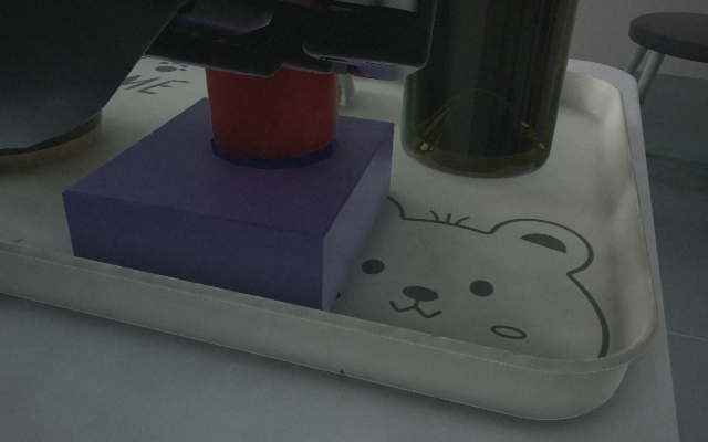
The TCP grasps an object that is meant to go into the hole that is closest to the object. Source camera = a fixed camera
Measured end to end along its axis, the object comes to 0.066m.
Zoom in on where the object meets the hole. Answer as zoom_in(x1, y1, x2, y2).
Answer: zoom_in(150, 40, 410, 300)
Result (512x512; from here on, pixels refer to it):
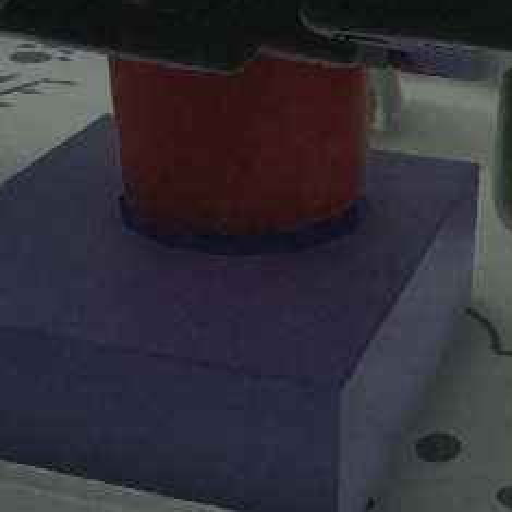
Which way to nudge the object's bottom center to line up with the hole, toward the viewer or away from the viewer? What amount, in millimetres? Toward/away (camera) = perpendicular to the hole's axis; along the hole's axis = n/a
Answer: 1.9 mm toward
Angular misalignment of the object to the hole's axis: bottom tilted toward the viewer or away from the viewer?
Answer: Away
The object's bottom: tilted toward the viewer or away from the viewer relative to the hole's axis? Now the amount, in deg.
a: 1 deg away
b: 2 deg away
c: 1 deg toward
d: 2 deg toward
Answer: b
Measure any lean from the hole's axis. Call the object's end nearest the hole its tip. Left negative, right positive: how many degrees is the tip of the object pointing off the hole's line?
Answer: 2°
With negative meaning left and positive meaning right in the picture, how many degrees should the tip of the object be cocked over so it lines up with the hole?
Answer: -2°
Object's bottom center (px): (246, 180)
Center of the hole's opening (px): (245, 203)
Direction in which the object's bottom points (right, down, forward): [-0.01, 0.85, 0.53]
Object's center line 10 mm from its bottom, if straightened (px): (245, 127)
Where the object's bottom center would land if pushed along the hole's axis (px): (246, 199)
